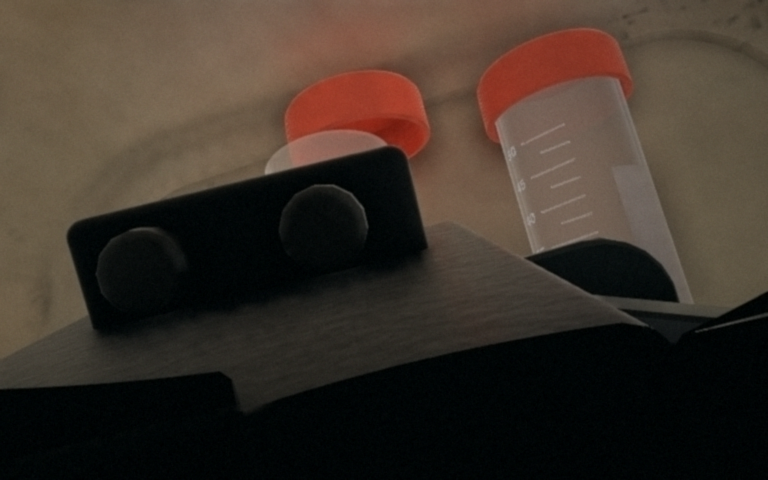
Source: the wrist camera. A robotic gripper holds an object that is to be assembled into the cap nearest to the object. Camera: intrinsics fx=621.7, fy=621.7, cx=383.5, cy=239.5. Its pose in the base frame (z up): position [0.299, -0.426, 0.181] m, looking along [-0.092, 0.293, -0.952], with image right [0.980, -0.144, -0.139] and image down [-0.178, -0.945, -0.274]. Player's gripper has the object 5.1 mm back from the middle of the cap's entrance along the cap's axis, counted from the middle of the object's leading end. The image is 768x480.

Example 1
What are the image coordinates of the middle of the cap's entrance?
(361, 149)
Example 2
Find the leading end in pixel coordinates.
(328, 166)
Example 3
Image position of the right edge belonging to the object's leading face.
(390, 153)
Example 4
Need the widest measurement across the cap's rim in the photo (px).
130 px
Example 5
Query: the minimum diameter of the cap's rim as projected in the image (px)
53 px
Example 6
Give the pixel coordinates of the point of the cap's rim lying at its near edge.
(357, 120)
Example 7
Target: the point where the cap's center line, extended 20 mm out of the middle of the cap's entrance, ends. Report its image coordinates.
(378, 225)
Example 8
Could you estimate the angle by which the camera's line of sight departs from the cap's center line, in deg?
66°
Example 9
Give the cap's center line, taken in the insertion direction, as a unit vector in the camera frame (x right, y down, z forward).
[-0.21, -0.94, 0.27]
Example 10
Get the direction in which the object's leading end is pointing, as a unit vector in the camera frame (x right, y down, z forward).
[-0.21, -0.90, 0.38]
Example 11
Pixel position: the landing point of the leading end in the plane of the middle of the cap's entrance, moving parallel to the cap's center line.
(325, 147)
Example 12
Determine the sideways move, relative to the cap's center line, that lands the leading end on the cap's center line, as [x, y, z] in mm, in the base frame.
[7.8, 0.7, -6.6]
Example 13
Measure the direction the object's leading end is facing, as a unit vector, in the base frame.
[-0.08, 0.99, -0.09]
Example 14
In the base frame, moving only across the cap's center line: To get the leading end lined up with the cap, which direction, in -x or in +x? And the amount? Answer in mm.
+x, 7.8 mm
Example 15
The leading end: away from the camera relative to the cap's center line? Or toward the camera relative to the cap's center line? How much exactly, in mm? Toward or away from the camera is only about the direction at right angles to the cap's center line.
toward, 5.7 mm
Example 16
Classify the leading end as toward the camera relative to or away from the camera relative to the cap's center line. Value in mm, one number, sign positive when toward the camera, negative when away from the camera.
+5.7
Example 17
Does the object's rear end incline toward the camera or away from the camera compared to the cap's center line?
toward
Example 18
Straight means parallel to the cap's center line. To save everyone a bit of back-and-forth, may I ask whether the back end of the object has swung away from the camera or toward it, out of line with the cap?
Toward
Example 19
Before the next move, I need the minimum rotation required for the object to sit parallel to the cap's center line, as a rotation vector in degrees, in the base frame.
[7, 0, -1]
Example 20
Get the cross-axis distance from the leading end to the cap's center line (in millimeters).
10.3 mm
